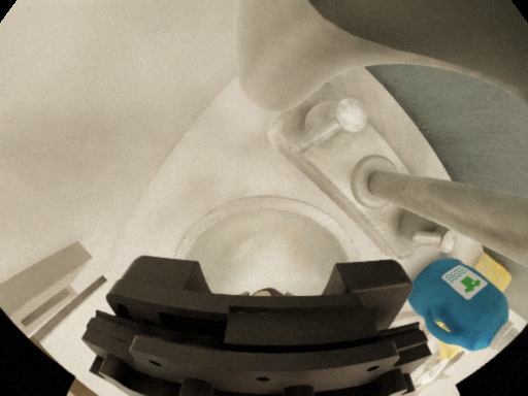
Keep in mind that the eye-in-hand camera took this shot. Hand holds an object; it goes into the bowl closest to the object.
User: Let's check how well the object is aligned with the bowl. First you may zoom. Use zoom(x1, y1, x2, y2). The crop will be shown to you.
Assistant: zoom(110, 106, 400, 396)
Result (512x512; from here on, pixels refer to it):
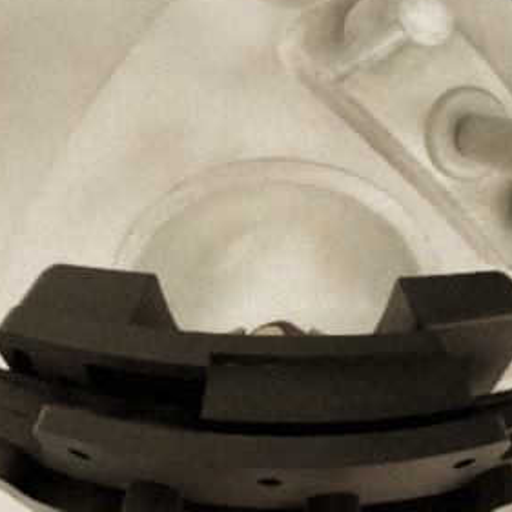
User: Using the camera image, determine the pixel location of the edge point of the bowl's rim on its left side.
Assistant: (129, 328)
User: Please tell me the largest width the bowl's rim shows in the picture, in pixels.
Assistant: 297 px
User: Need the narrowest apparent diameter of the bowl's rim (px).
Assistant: 244 px
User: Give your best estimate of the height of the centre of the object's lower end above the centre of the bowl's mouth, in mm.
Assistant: 4.8 mm
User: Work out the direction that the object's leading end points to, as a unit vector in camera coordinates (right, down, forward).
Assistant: [0.02, -0.03, 1.00]
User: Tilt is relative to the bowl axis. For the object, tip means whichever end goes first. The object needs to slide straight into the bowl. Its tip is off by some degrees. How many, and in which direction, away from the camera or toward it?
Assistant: 9 degrees, away from the camera.
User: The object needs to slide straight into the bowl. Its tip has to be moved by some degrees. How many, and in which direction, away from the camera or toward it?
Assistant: 9 degrees, toward the camera.
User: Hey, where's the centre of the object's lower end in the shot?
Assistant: (280, 350)
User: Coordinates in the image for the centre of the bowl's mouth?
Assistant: (276, 333)
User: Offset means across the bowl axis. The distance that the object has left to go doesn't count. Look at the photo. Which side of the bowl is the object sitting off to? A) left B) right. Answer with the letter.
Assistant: B
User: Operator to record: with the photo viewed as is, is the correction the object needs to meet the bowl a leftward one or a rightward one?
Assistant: Leftward
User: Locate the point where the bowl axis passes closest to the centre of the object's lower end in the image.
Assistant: (276, 339)
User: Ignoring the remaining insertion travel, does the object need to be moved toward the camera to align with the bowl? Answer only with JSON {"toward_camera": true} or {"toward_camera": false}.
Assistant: {"toward_camera": true}
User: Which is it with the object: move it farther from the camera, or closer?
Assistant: Move it closer to the camera, 6.8 mm.
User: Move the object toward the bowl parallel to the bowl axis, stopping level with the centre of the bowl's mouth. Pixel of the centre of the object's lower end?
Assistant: (280, 344)
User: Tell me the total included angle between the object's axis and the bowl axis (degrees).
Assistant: 9°
